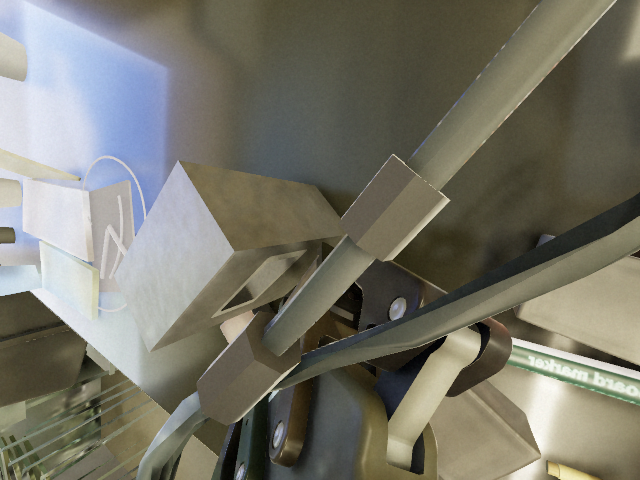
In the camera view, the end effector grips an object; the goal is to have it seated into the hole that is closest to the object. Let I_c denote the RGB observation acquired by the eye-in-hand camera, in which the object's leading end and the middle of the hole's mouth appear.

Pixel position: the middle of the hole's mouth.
(259, 283)
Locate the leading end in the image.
(307, 277)
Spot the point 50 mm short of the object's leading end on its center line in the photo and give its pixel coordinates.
(368, 336)
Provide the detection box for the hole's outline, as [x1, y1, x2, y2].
[219, 255, 299, 312]
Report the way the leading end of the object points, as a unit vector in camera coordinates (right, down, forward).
[-0.72, -0.64, 0.26]
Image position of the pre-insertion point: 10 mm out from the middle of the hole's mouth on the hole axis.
(267, 296)
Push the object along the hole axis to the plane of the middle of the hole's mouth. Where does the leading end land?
(293, 257)
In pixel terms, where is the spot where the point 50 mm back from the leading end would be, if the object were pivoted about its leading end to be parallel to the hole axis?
(355, 348)
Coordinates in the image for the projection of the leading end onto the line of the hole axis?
(272, 303)
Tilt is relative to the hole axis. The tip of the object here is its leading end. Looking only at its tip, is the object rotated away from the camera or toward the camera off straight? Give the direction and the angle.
Away from the camera, 3°
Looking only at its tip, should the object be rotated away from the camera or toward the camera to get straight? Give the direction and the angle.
Toward the camera, 3°
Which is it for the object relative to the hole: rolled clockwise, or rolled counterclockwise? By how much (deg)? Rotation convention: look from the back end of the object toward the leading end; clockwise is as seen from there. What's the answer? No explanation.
0°
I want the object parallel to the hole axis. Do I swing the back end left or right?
Left
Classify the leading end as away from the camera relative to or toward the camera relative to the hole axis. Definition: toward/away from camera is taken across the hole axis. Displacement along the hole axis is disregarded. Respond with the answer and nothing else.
Toward
